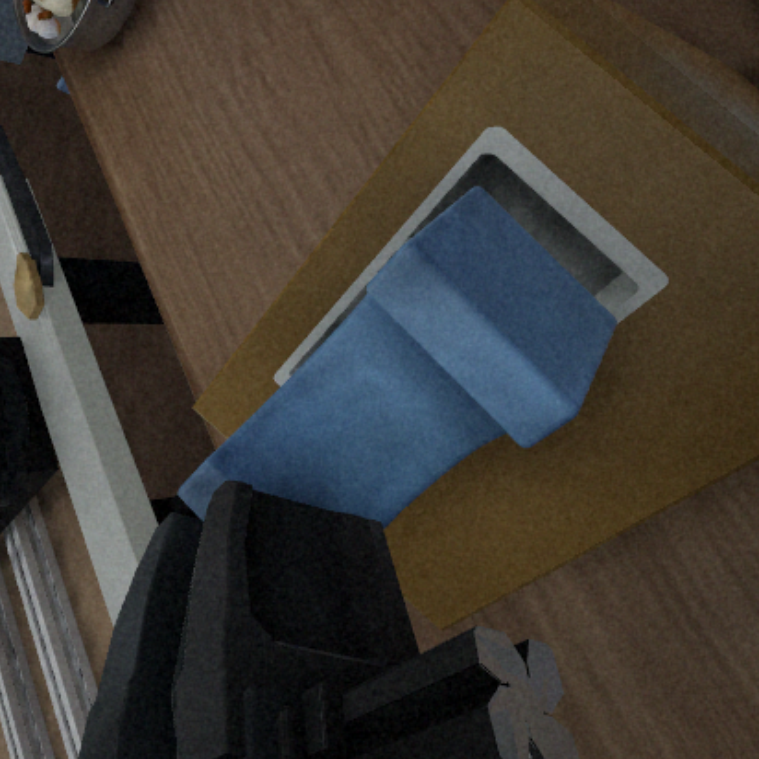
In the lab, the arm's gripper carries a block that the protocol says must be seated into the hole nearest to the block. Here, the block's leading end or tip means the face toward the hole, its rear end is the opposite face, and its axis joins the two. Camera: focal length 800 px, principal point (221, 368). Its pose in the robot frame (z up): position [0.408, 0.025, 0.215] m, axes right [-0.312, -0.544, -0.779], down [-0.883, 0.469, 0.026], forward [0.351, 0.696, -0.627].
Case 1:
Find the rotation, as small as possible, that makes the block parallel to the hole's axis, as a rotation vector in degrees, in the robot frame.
[-4, -3, -2]

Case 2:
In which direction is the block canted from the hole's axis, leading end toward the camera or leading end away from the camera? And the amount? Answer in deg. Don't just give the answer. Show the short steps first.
Leading end at (413, 374)
30 mm back along its center line: (350, 462)
If it were straight, that would be at (346, 475)
The difference has a component of 12.9 px toward the camera
At about 5.0 px/mm, that's 12.9 / 5.0 = 2.6 mm
Its rear end leans asin(2.6 / 30) = 5° that way, so its leading end points away from the camera
Answer: Away, 5°

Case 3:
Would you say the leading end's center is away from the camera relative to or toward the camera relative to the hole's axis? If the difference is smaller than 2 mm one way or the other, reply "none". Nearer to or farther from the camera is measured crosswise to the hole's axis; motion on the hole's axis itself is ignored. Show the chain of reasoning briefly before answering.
Leading end at (413, 374), hole at (437, 337)
Gap along the axis ≈ 21.3 mm
Pushed straight in, it lands at (450, 319)
Its miss has a component of 22.2 px toward the camera
Scale that way ≈ 4.46 px/mm
Offset = 22.2 / 4.46 = 5.0 mm
Answer: Toward

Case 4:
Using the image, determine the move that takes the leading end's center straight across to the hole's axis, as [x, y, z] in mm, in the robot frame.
[-1.3, 4.7, -0.8]

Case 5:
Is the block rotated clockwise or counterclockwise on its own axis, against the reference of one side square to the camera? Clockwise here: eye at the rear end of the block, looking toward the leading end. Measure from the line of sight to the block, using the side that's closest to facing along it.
Clockwise

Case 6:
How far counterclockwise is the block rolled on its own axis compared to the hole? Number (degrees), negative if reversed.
-1

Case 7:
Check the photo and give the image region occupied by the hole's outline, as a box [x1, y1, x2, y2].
[284, 148, 648, 480]

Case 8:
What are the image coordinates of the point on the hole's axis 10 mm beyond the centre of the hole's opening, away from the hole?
(421, 362)

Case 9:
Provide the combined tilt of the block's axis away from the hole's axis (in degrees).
5°

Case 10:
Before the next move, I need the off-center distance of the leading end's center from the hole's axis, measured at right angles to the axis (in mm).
5.0 mm
